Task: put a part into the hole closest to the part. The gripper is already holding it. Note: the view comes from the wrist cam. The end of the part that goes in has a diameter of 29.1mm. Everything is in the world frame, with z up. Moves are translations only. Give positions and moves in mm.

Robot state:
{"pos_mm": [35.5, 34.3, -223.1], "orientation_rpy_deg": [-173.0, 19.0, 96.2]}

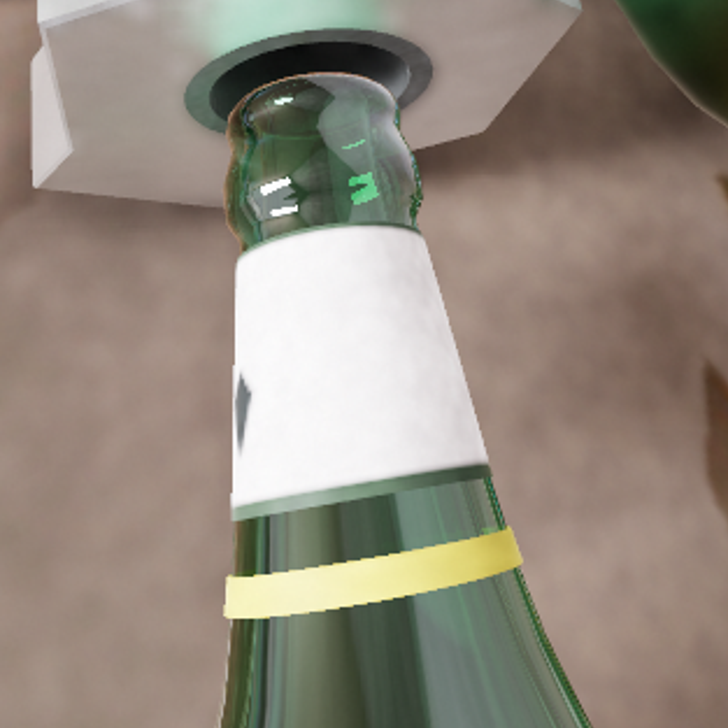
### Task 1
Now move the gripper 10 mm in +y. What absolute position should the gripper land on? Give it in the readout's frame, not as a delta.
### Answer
[35.5, 44.3, -223.1]
